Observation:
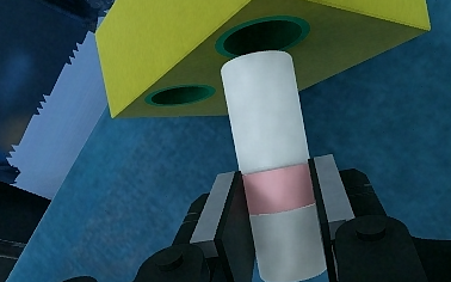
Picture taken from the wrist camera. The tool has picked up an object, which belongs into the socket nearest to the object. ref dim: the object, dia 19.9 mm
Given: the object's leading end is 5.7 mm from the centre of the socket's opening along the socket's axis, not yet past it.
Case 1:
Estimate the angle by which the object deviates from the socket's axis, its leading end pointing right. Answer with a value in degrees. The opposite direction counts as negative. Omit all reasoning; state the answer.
1
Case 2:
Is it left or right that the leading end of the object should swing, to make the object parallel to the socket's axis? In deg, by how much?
left, 1°
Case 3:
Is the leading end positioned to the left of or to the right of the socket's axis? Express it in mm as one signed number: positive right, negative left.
-3
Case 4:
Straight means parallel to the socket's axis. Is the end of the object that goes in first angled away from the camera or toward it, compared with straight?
toward
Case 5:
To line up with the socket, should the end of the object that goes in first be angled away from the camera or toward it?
away
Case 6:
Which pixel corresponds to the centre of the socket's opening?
(262, 39)
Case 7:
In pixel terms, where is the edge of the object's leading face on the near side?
(253, 51)
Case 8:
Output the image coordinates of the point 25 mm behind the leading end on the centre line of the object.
(272, 151)
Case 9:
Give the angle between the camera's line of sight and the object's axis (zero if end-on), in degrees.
74°
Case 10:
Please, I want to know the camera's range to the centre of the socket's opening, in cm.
11.3 cm
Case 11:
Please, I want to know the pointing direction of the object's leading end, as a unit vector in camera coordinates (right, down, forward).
[-0.18, -0.98, -0.06]
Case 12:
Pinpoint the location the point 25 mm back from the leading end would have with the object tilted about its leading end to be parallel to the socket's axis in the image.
(273, 151)
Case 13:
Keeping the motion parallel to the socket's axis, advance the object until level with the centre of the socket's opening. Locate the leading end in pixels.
(251, 42)
